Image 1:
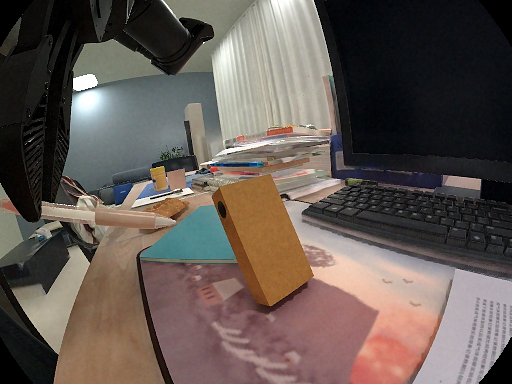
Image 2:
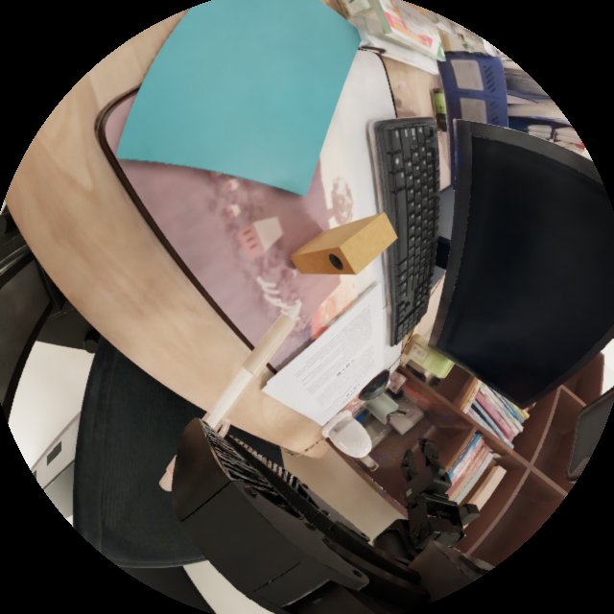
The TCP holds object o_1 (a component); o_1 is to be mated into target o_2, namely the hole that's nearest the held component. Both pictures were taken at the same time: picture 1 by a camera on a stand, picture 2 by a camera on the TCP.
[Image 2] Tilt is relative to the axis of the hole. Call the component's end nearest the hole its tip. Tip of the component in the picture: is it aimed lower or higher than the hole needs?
higher

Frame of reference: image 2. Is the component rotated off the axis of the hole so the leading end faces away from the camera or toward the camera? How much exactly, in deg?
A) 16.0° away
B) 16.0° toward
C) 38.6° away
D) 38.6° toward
A

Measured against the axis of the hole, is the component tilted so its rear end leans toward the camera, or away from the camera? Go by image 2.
toward
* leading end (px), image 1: (175, 221)
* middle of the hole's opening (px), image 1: (221, 209)
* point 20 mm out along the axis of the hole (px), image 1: (196, 218)
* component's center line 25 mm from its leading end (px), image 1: (136, 219)
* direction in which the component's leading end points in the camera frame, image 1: [0.83, 0.09, 0.54]
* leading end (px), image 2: (300, 302)
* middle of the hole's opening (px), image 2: (335, 262)
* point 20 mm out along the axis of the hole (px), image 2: (313, 280)
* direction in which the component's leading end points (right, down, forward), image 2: [0.52, -0.72, 0.47]
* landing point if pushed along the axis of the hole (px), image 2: (340, 268)
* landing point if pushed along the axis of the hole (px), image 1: (223, 206)
